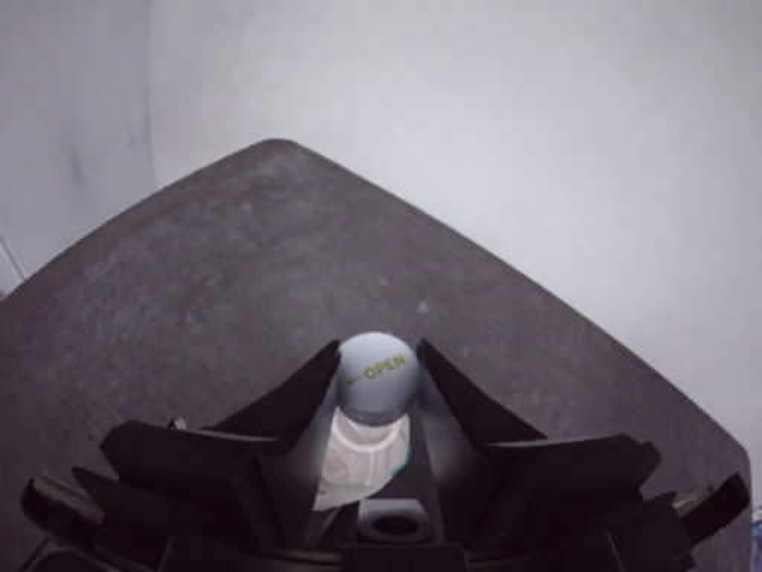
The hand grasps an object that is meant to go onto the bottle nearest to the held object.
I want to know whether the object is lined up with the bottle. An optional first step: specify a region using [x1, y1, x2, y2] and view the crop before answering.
[290, 310, 460, 480]
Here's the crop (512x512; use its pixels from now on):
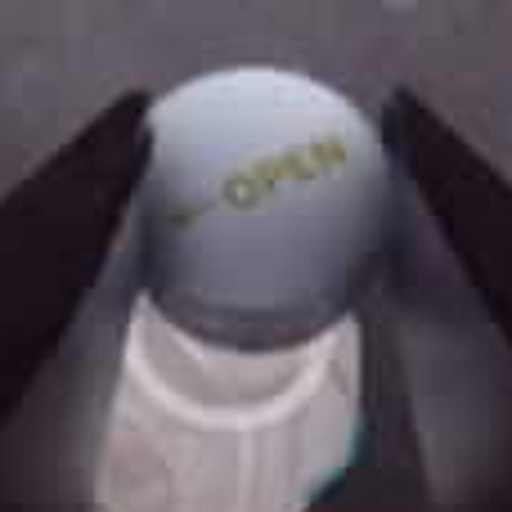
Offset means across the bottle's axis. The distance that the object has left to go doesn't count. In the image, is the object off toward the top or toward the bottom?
Top
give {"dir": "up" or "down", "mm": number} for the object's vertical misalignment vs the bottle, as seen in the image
{"dir": "up", "mm": 2.5}
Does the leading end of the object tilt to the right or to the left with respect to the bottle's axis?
right
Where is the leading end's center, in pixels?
(252, 235)
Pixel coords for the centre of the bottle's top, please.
(253, 289)
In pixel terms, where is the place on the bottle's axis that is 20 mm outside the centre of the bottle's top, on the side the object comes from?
(299, 229)
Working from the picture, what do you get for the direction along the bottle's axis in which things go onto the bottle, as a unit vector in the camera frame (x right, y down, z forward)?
[-0.28, 0.62, 0.73]
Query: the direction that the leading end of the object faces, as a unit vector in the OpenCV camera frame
[-0.05, 0.64, 0.77]
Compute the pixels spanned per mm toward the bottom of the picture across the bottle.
7.2
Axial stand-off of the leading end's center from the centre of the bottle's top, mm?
11.3 mm
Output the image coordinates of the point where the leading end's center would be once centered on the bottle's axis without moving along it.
(278, 257)
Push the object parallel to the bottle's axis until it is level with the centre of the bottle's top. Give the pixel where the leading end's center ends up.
(229, 268)
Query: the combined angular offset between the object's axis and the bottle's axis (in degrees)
13 degrees
